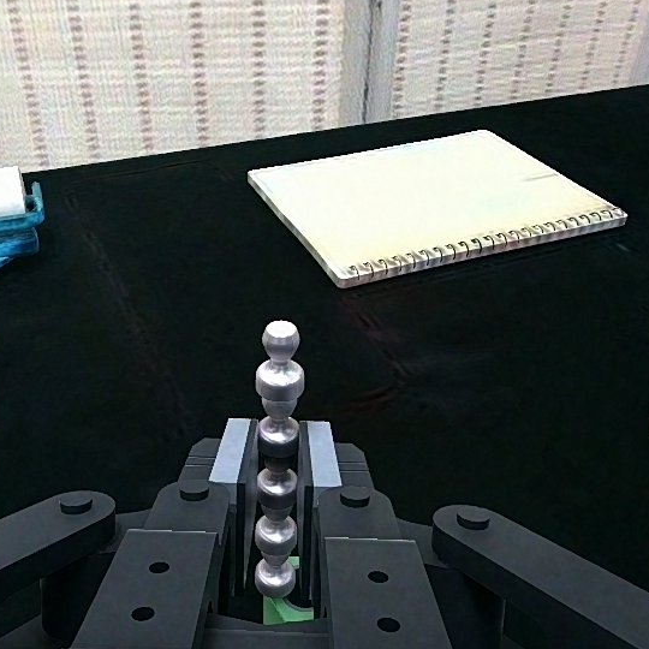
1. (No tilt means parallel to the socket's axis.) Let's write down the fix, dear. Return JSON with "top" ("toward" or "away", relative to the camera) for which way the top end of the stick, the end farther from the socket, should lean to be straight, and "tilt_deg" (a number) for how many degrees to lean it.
{"top": "toward", "tilt_deg": 7}
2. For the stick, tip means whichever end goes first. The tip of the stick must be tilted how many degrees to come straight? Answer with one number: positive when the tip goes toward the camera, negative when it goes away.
-7°
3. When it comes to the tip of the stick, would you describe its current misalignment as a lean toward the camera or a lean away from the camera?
Toward
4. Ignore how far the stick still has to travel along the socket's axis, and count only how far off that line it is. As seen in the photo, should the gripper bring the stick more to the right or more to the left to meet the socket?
It should bring it more to the right.
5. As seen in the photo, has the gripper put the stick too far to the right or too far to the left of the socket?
It has put it too far to the left.
